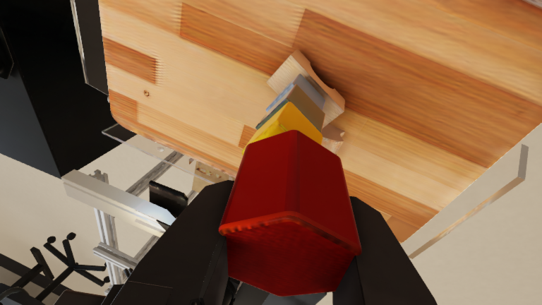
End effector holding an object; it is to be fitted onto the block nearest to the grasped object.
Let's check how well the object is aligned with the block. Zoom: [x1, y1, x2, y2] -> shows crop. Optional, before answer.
[140, 25, 420, 305]
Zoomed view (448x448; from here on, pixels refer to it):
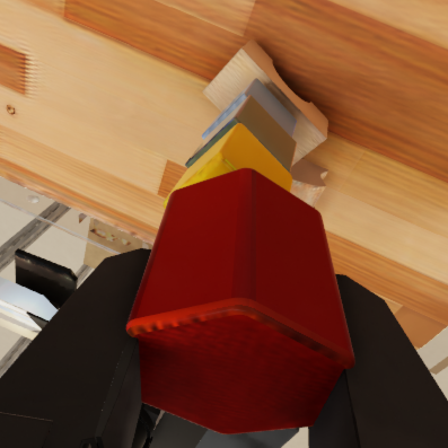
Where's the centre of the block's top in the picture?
[219, 213]
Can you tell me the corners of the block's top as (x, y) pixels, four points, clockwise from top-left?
[160, 207], [220, 154], [285, 220], [219, 262]
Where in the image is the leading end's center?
[239, 234]
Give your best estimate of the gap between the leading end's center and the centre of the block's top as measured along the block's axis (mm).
16.5 mm
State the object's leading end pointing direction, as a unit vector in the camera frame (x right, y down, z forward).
[0.10, -0.58, 0.81]
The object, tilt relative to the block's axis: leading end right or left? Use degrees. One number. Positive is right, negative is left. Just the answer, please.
-10.9
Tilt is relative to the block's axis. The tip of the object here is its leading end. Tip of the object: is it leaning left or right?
Left.
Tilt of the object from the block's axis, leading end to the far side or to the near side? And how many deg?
near side, 0.2 degrees
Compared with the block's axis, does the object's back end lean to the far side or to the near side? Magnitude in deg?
far side, 0.2 degrees
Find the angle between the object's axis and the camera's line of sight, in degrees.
40.2 degrees
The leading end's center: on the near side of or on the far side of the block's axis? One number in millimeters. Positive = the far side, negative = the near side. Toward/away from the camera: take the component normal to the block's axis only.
-8.5
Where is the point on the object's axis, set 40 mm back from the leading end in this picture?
[231, 379]
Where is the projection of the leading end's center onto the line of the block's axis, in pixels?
[204, 245]
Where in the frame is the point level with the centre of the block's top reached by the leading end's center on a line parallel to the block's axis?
[251, 202]
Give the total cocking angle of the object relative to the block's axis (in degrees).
10.9 degrees
